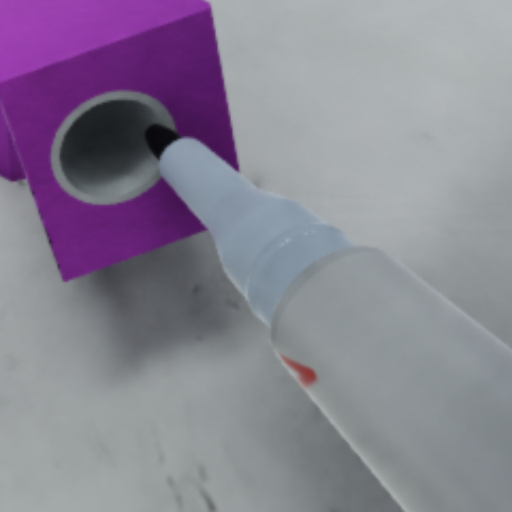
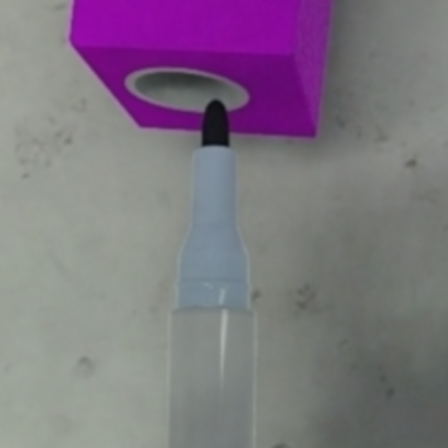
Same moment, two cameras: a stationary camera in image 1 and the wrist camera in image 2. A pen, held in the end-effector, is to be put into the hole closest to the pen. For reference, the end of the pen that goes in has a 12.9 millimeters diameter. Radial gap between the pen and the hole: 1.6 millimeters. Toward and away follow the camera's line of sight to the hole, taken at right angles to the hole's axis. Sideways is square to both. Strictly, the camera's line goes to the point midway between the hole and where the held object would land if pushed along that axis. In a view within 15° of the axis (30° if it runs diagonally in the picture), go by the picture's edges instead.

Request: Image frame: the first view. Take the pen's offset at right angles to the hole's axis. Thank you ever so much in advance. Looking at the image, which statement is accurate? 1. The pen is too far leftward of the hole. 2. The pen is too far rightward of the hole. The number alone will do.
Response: 2
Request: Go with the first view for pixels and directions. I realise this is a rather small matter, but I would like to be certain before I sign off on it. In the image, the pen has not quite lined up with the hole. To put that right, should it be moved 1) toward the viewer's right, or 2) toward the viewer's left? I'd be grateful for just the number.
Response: 2
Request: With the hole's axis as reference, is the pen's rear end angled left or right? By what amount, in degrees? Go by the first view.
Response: right, 5°
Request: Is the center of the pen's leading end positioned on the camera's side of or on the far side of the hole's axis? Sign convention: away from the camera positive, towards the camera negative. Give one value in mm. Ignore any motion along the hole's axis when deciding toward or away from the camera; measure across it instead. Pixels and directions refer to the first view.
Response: -0.9
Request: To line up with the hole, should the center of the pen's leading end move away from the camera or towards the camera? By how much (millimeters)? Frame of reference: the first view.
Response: away, 0.9 mm
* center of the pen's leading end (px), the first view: (150, 129)
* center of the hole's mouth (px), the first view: (114, 149)
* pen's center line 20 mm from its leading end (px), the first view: (247, 223)
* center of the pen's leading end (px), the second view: (215, 99)
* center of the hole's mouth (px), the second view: (187, 91)
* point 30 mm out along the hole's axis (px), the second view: (164, 290)
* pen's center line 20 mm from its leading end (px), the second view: (213, 236)
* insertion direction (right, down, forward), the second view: [0.11, -0.99, -0.03]
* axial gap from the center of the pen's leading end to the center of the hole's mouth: 1.9 mm
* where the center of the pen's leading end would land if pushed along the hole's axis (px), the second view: (217, 86)
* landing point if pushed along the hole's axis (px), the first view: (144, 122)
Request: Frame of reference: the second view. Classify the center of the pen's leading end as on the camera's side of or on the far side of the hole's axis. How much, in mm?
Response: camera's side, 3.8 mm
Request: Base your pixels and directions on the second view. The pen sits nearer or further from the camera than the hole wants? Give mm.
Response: Nearer, 3.8 mm.
